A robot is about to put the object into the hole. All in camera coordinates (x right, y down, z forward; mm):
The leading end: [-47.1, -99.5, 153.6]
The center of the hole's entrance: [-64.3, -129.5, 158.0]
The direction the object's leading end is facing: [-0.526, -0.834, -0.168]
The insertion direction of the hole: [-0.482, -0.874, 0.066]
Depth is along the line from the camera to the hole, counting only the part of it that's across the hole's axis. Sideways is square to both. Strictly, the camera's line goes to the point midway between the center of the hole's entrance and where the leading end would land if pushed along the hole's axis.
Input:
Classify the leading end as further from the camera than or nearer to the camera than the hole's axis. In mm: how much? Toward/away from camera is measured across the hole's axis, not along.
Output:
Nearer, 2.0 mm

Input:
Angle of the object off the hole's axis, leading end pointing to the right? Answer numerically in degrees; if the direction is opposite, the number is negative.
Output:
-3

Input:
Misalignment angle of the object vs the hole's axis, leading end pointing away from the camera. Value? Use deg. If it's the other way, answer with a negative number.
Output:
-14
